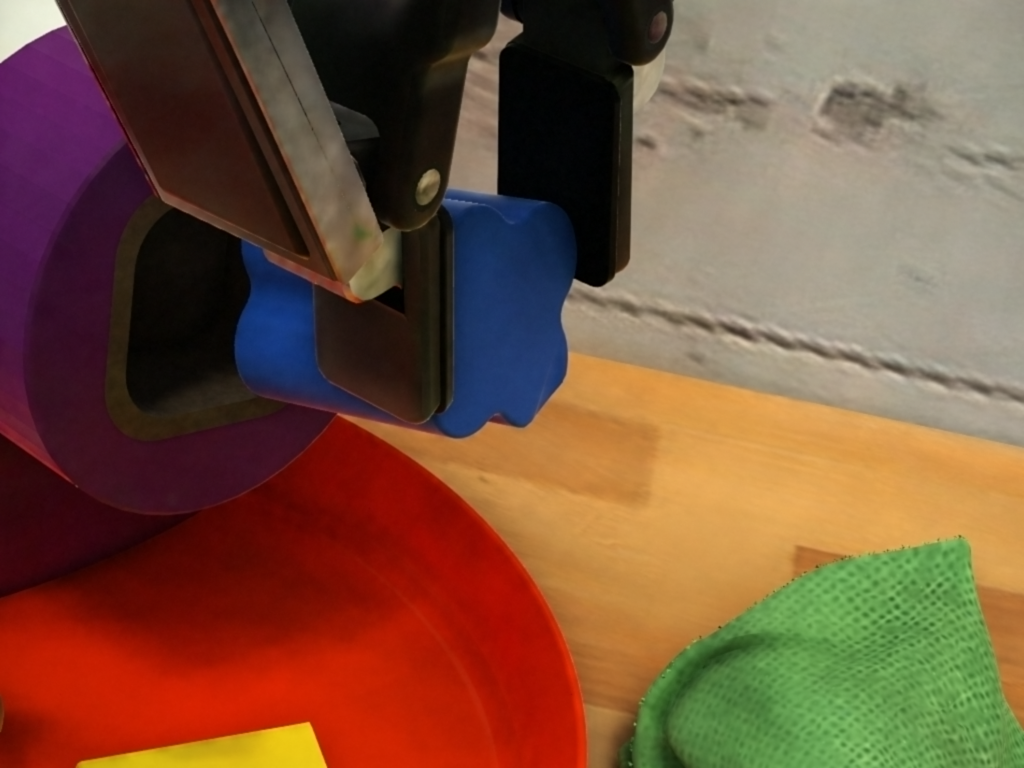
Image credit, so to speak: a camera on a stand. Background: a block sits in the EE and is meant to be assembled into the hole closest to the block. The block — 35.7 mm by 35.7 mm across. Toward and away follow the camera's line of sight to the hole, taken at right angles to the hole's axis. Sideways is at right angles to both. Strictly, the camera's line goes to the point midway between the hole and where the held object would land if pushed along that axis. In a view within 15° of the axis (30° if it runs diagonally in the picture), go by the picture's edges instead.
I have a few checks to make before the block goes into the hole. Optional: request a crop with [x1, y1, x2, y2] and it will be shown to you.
[130, 10, 740, 620]
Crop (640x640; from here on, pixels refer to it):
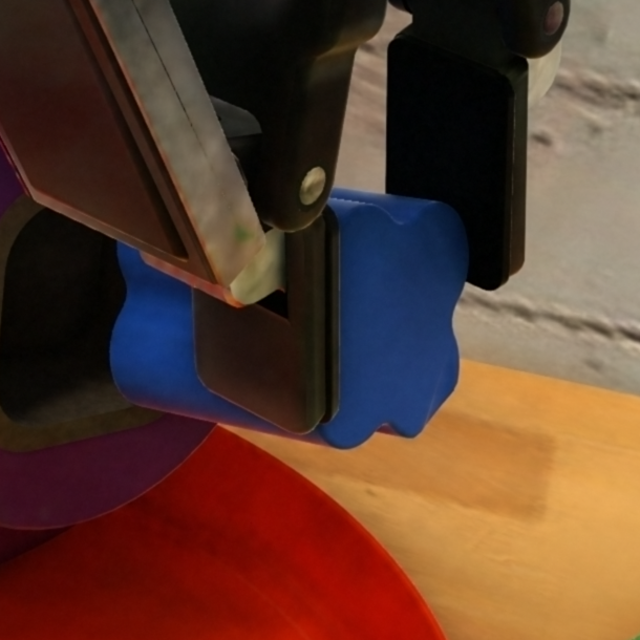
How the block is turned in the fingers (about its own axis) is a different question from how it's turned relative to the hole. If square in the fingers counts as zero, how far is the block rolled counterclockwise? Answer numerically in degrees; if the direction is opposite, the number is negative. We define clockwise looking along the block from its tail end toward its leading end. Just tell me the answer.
-26
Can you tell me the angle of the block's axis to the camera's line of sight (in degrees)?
50
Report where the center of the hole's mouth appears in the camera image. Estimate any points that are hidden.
[100, 306]
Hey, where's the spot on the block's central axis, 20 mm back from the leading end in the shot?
[290, 305]
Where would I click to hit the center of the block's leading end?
[189, 287]
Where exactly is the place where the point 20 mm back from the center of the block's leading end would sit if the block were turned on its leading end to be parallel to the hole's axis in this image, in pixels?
[273, 333]
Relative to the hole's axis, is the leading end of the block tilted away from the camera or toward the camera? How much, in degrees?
3 deg toward
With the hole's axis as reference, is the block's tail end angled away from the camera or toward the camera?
Away
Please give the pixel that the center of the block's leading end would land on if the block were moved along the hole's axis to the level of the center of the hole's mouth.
[166, 275]
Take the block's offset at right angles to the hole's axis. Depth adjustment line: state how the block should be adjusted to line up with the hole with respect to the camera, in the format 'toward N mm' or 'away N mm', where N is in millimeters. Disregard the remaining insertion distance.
toward 9.1 mm
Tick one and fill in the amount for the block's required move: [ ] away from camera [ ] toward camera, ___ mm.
Toward camera, 9.1 mm
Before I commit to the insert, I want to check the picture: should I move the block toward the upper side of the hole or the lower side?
Move it toward the lower side in the picture.
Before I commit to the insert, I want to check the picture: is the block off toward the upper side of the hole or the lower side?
It's off toward the upper side in the picture.
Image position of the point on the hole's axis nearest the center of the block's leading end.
[122, 320]
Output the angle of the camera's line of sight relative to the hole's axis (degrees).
44
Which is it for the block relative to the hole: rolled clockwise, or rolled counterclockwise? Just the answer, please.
Clockwise
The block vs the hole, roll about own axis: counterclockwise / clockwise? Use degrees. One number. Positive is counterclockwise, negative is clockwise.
-8
